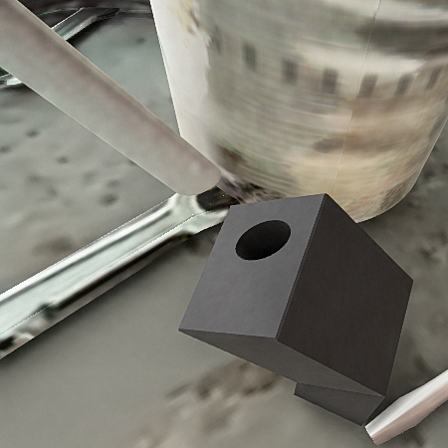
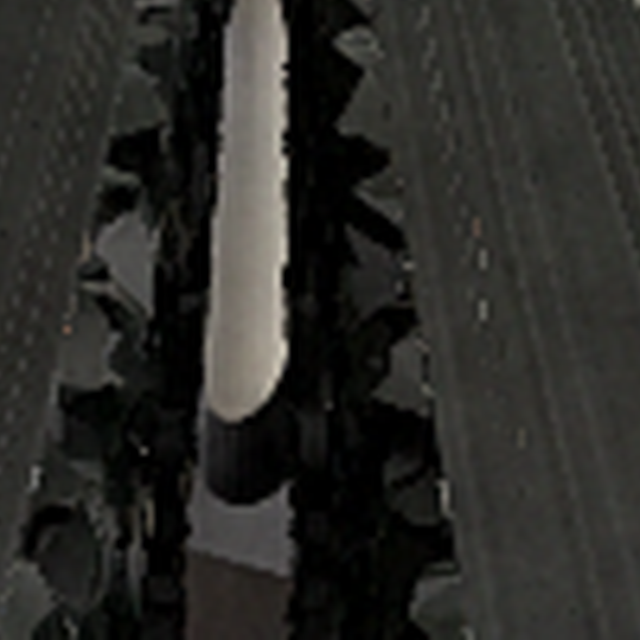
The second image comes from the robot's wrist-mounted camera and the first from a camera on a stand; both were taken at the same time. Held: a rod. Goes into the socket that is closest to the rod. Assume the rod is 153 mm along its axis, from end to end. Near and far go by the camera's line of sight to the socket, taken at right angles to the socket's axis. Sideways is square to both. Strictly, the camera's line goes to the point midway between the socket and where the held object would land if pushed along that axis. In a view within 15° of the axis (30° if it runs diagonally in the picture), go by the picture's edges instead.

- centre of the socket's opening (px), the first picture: (262, 240)
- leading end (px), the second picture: (246, 367)
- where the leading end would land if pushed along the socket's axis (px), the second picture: (245, 463)

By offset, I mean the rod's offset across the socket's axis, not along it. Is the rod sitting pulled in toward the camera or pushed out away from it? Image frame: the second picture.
Pulled in toward the camera, 3.3 mm.

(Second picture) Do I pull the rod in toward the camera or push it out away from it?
Push it out away from the camera, 3.3 mm.
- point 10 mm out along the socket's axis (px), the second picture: (255, 391)
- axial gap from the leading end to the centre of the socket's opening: 21.0 mm
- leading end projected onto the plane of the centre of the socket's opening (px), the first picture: (273, 238)
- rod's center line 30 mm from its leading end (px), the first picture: (39, 58)
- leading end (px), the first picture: (201, 183)
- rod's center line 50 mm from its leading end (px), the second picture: (257, 22)
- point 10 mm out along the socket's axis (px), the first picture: (230, 216)
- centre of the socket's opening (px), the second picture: (254, 436)
